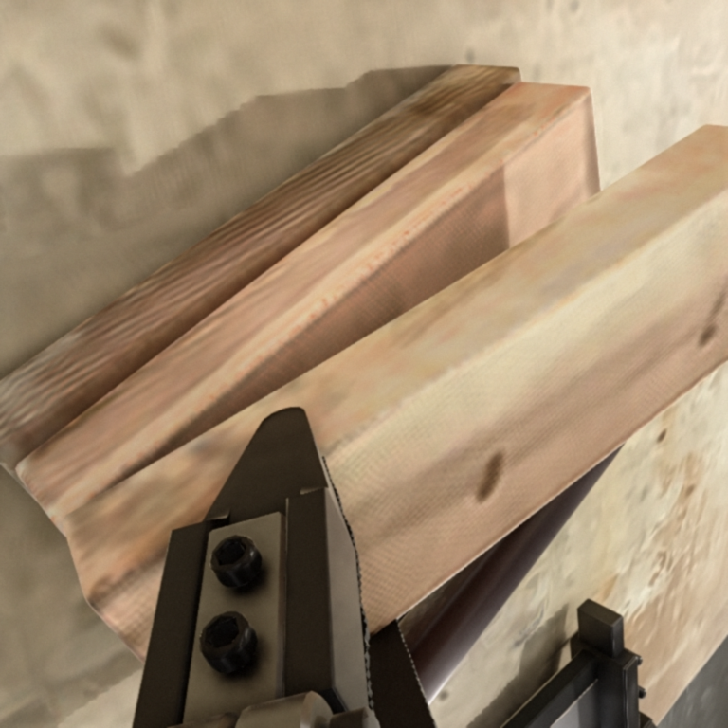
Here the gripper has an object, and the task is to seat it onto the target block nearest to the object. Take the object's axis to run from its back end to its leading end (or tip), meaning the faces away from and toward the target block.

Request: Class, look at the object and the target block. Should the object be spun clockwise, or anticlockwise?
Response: anticlockwise

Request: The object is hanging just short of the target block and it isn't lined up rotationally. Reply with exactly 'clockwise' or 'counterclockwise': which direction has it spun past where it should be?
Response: clockwise

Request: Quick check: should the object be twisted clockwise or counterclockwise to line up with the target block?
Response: counterclockwise

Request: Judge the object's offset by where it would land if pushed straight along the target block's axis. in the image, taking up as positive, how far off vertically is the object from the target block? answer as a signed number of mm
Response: -1.0 mm

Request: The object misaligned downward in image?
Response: Yes

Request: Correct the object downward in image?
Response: No

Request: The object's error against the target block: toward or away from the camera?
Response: Away

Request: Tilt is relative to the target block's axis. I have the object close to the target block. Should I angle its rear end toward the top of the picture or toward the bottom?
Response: Top

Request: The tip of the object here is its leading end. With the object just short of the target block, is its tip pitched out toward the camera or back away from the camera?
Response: Back away from the camera

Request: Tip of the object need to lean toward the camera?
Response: Yes
